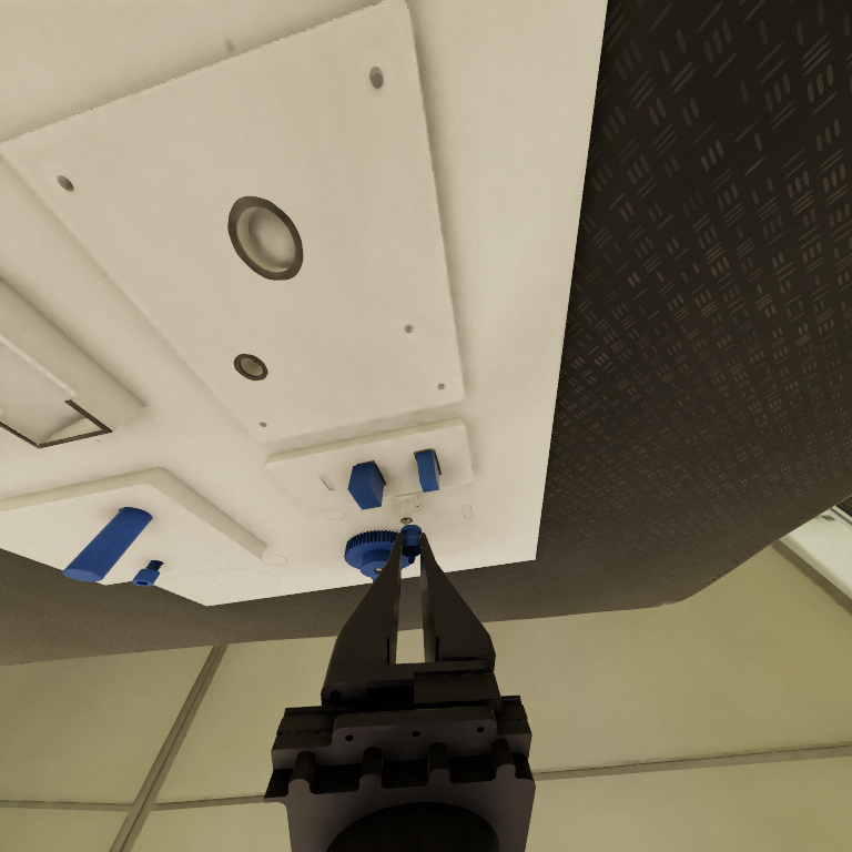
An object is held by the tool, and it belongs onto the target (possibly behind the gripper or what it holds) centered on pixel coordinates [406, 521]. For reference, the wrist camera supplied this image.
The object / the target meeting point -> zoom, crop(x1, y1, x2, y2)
crop(350, 480, 470, 600)
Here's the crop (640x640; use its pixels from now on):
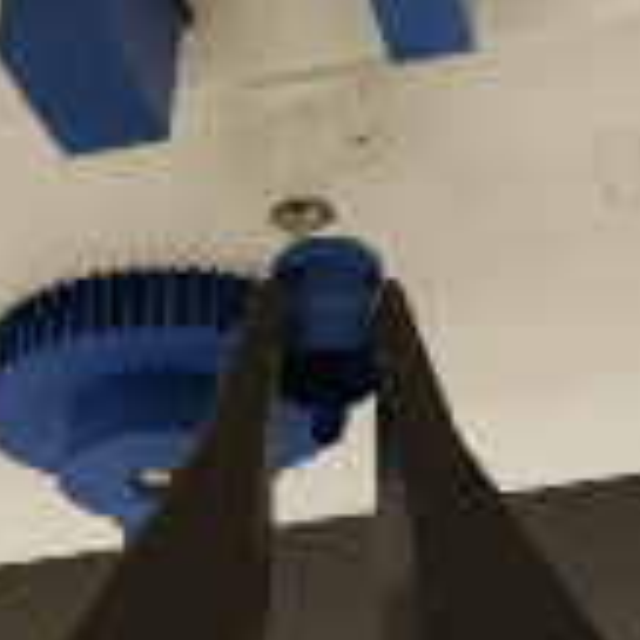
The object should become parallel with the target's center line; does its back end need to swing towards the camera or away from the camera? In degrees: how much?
Away, 7°
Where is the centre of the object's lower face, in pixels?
(327, 268)
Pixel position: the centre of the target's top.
(302, 220)
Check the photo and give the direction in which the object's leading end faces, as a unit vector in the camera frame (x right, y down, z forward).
[-0.04, -0.54, 0.84]
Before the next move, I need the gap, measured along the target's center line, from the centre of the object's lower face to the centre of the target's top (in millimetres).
5.4 mm
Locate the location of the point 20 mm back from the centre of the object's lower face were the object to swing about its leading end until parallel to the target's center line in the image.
(328, 431)
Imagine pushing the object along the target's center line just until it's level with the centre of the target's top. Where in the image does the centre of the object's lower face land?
(326, 229)
